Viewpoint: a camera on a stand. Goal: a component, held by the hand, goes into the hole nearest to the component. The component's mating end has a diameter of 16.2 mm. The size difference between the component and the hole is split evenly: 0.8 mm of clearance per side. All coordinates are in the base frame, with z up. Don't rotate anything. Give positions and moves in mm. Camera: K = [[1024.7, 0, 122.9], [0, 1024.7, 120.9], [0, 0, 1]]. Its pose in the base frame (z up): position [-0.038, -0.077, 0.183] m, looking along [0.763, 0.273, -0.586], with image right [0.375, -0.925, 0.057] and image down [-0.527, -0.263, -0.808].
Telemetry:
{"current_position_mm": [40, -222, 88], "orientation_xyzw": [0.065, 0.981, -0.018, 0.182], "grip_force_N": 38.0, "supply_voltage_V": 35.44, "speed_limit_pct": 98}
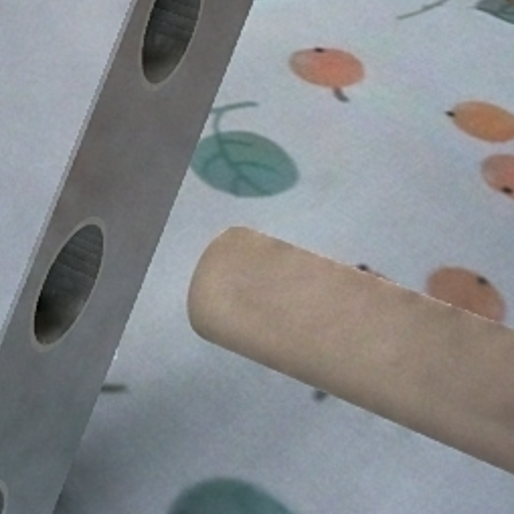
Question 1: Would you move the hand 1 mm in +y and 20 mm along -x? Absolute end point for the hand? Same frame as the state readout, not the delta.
[20, -221, 88]
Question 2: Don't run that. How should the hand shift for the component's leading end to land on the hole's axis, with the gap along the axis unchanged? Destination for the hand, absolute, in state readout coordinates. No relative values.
[31, -221, 85]
